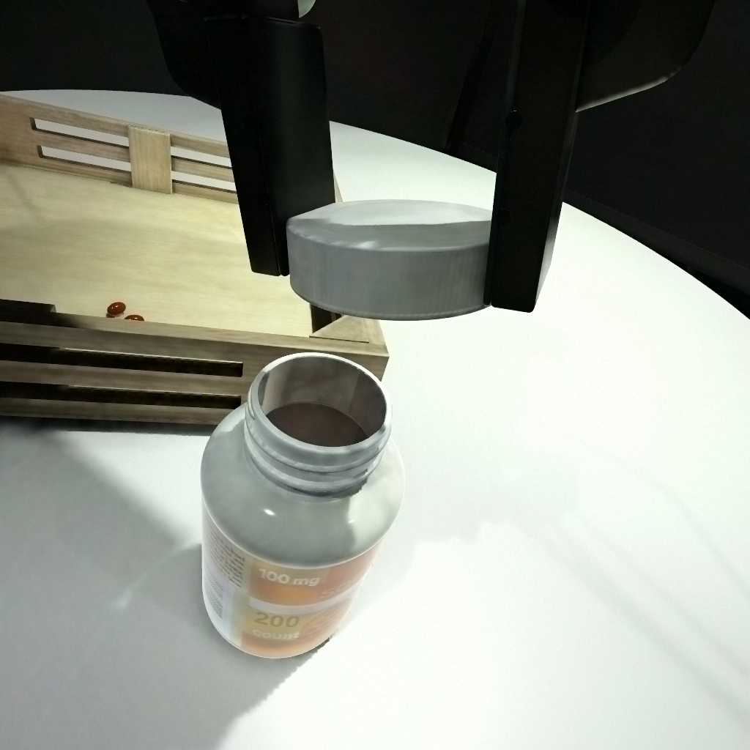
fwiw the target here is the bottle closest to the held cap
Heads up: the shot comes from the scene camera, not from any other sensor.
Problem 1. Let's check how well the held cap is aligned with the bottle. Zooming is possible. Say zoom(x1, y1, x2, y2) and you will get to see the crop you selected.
zoom(200, 150, 620, 570)
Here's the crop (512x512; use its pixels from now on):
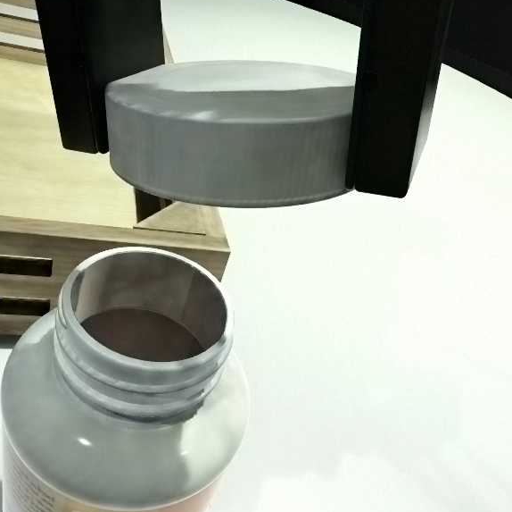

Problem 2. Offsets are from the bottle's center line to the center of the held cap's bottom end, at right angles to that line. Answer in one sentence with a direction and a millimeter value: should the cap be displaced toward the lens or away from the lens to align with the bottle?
It should be displaced 3 mm away from the lens.

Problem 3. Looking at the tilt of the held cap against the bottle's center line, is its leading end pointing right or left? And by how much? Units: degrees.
right, 15°

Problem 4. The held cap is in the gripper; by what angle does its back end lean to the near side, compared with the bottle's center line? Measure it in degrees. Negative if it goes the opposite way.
-7
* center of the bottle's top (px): (151, 300)
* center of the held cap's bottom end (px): (241, 155)
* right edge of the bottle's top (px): (235, 323)
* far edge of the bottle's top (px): (168, 250)
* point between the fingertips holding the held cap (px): (239, 154)
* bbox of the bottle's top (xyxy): [61, 246, 235, 369]
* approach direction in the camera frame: [-0.24, 0.75, 0.62]
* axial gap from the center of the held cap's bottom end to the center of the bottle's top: 37 mm
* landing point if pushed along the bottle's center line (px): (190, 320)
